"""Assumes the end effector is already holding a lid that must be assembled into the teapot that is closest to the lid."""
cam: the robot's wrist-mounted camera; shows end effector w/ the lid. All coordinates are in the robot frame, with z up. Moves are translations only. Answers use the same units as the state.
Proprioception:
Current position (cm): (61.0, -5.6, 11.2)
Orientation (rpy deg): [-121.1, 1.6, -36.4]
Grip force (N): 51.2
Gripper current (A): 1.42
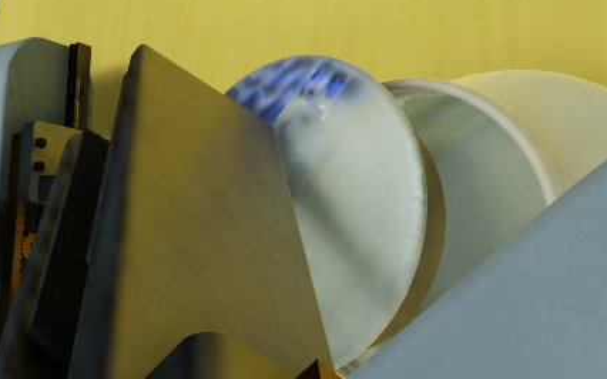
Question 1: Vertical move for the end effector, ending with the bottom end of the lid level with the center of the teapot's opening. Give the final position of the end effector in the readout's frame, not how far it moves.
(61.0, -5.6, 10.9)
